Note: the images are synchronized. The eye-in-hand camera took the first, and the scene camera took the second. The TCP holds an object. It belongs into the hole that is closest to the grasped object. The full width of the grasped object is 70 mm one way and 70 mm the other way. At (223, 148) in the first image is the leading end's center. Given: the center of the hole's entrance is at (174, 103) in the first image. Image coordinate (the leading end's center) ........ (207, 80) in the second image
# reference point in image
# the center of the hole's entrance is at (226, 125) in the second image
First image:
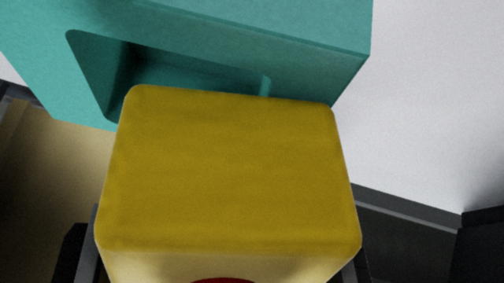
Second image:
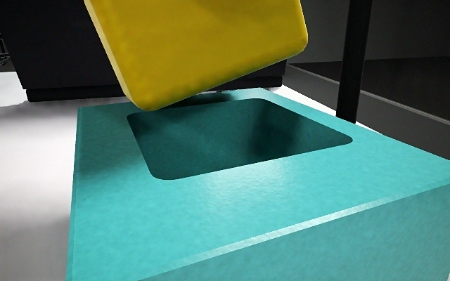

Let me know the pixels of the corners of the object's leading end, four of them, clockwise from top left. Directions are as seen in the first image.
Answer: (134, 79), (328, 100), (282, 192), (143, 184)

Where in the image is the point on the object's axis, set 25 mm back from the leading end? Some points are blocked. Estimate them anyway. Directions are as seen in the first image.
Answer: (222, 203)

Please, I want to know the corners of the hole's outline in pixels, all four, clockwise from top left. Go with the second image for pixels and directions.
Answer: (124, 114), (260, 97), (361, 141), (155, 184)

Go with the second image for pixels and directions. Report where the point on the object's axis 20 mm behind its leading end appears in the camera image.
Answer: (191, 36)

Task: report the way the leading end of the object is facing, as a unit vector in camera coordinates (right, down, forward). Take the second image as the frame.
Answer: [0.32, 0.90, 0.30]

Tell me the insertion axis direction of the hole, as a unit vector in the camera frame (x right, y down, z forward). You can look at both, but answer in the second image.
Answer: [0.02, 0.93, 0.37]

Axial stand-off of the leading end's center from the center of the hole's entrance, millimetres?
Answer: 14.0 mm

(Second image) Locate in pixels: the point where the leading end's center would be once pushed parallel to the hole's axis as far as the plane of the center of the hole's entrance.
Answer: (208, 110)

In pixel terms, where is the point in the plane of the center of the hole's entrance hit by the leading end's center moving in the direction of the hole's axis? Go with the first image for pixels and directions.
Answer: (230, 117)

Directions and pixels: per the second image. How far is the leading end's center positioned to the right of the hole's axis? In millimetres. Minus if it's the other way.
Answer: -7.4

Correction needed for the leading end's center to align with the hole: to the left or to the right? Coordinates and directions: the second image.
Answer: right

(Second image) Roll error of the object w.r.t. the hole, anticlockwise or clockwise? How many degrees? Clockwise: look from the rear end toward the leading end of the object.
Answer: 0.8 degrees clockwise

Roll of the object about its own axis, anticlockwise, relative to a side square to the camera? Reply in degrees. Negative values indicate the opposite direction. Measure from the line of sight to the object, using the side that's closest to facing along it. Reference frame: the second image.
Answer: 16.1

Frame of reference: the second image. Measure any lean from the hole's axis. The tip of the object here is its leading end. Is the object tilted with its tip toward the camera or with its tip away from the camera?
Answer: It's tilted 3.9° with its tip toward the camera.

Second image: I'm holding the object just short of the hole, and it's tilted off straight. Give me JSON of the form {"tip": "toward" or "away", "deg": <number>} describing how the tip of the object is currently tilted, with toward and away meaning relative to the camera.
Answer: {"tip": "toward", "deg": 3.9}

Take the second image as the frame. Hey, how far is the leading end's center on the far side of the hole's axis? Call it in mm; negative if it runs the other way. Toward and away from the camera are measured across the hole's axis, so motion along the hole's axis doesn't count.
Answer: 22.5

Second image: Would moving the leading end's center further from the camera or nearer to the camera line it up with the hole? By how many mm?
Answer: 22.5 mm nearer

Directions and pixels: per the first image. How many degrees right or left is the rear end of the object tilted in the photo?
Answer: 8.3° right.

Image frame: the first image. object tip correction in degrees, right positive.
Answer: 8.3
